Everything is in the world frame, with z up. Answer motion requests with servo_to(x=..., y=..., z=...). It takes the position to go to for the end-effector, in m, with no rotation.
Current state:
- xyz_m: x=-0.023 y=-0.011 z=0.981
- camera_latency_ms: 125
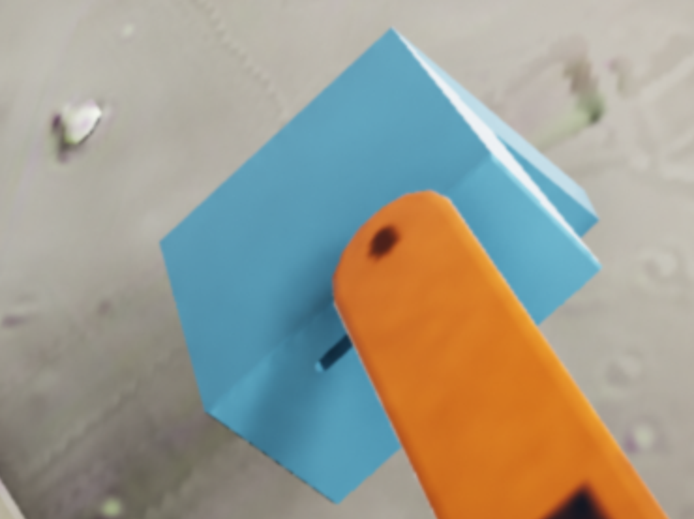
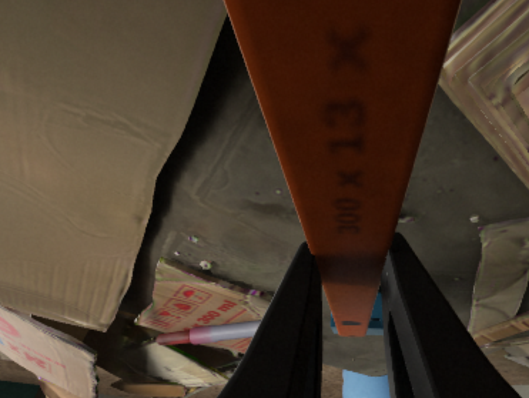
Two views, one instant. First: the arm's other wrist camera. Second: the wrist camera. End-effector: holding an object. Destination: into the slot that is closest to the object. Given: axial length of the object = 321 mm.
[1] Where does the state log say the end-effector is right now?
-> x=-0.023 y=-0.011 z=0.981
